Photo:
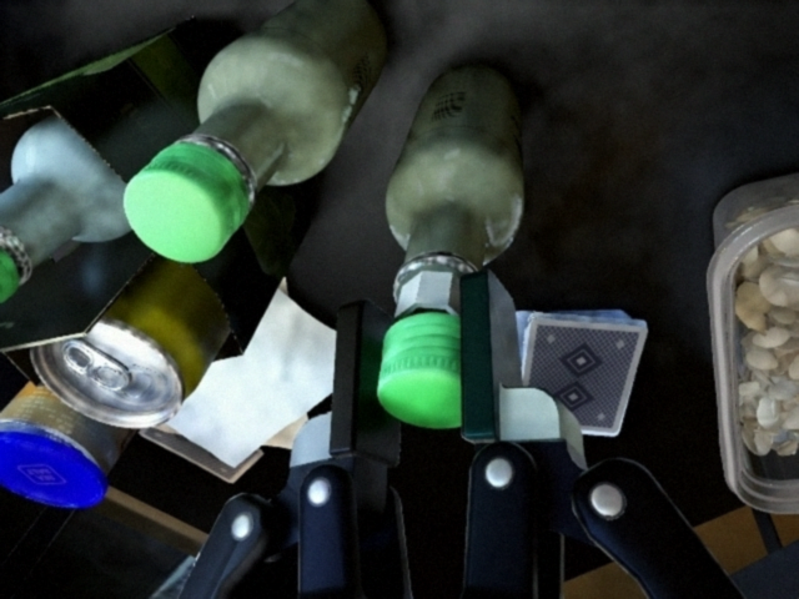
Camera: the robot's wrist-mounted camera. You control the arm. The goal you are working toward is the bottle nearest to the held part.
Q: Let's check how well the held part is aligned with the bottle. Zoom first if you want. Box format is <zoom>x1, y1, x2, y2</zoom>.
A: <zoom>340, 220, 520, 400</zoom>
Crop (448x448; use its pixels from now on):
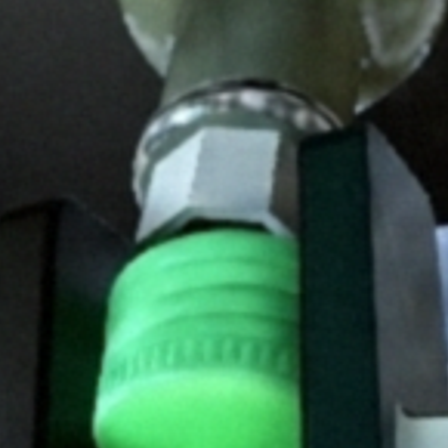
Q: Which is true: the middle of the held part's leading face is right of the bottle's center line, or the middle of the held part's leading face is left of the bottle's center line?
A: right
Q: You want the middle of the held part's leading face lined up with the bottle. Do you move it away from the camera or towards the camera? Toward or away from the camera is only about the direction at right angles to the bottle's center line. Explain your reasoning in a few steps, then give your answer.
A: Leading end at (243, 303), bottle at (226, 282)
Gap along the axis ≈ 7.1 mm
Pushed straight on, it lands at (250, 257)
Its miss has a component of 28.6 px towards the camera
Scale that way ≈ 7.43 px/mm
Offset = 28.6 / 7.43 = 3.8 mm
=> away
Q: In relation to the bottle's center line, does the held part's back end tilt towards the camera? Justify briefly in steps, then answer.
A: If it were straight, the held part would be seen about 42° from end-on
It's seen about 54° from end-on
Its back end leans 54 - 42 = 12° away from the camera, so its leading end points towards the camera
=> no
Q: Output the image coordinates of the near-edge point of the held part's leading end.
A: (259, 221)
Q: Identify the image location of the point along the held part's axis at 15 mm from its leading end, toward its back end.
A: (231, 435)
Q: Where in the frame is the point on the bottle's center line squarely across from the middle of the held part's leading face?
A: (218, 328)
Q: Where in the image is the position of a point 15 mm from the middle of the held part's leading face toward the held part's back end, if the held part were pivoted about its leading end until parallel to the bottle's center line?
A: (225, 413)
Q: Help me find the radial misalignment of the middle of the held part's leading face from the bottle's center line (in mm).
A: 4.4 mm
